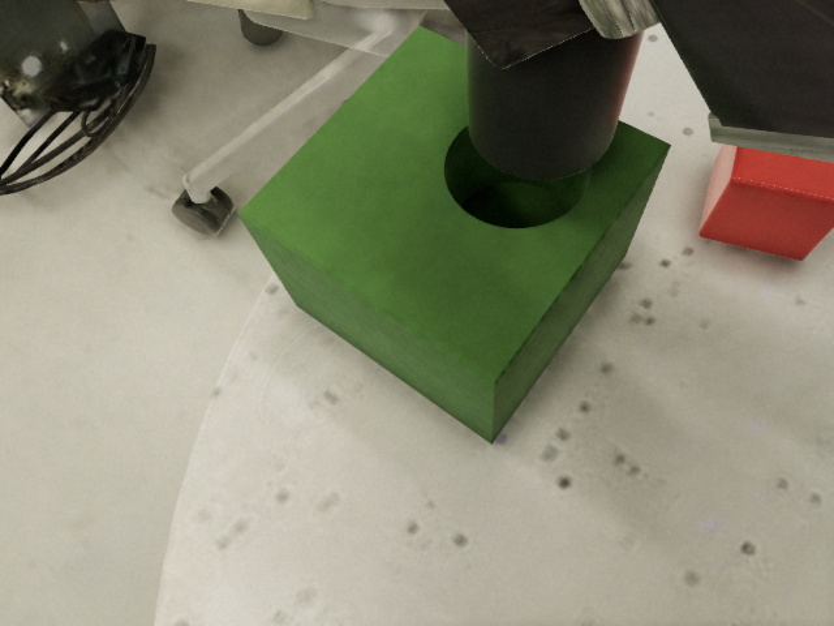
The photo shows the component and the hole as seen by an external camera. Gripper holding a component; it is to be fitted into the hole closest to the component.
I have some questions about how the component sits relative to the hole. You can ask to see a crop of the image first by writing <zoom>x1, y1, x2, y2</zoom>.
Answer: <zoom>380, 0, 710, 330</zoom>
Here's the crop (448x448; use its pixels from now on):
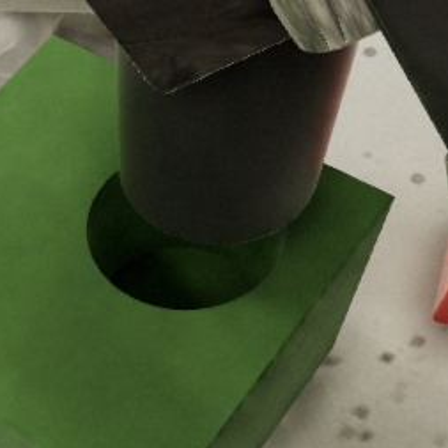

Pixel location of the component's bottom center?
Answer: (216, 169)

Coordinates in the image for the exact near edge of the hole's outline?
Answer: (176, 309)

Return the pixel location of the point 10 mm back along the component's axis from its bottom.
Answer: (223, 123)

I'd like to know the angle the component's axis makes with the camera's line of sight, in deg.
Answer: 43

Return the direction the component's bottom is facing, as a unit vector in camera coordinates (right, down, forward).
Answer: [0.08, 0.44, 0.90]

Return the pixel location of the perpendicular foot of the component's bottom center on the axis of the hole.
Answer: (186, 200)

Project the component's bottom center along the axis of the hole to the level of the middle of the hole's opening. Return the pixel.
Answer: (213, 195)

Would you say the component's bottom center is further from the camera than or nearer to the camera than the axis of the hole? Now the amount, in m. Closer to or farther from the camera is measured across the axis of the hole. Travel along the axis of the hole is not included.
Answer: 0.0064 m further

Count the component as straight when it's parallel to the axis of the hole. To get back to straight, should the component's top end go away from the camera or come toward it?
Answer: Toward
